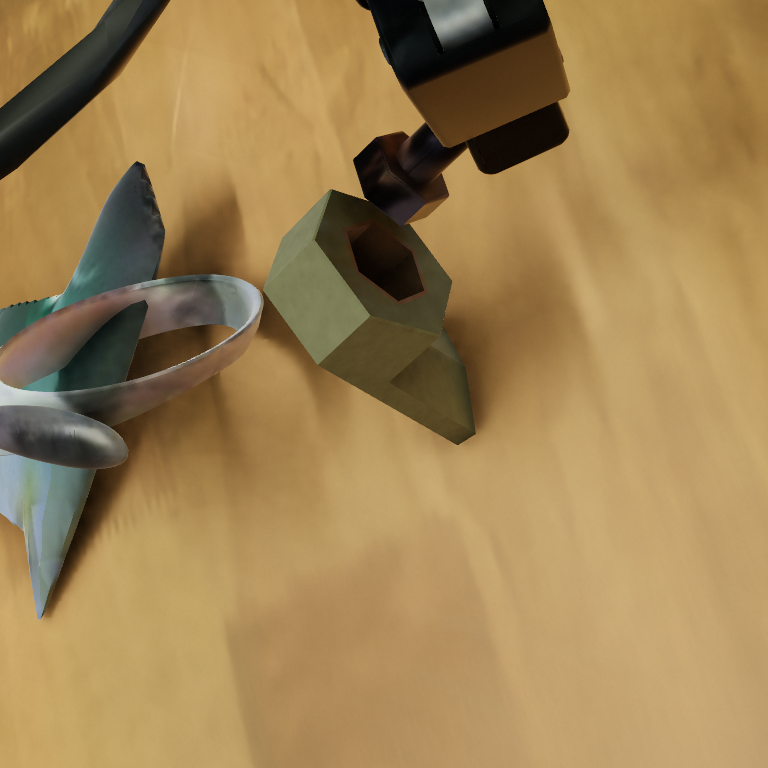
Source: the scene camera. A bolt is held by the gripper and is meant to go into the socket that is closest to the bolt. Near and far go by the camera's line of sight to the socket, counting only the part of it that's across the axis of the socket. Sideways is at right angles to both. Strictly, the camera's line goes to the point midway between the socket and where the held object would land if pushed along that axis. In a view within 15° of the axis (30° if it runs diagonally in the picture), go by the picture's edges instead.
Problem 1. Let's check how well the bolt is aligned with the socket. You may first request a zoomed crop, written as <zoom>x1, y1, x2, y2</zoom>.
<zoom>200, 90, 500, 390</zoom>
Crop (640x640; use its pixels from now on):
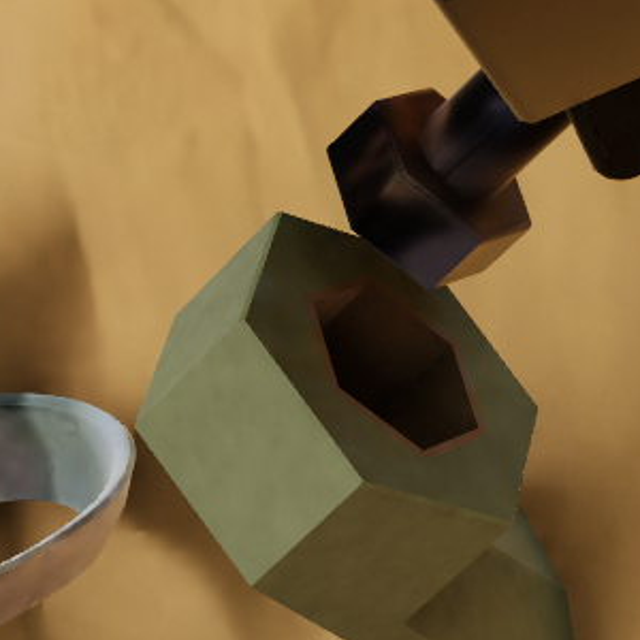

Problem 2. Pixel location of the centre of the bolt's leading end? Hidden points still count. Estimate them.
(397, 217)

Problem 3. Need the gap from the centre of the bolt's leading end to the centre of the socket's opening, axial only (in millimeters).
7

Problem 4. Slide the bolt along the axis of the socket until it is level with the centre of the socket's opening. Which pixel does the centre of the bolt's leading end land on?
(361, 253)

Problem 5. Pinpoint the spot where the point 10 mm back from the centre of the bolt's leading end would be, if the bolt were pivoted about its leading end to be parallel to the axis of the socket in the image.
(453, 162)

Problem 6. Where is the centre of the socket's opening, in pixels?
(396, 365)

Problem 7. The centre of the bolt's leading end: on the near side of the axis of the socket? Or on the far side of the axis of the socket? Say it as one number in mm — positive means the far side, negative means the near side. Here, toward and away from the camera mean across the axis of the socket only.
11

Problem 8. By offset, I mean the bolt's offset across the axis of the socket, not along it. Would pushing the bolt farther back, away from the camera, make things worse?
Yes

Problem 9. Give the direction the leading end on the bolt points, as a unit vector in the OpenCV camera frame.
[-0.63, 0.54, 0.55]

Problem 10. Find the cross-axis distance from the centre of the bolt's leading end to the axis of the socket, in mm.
16
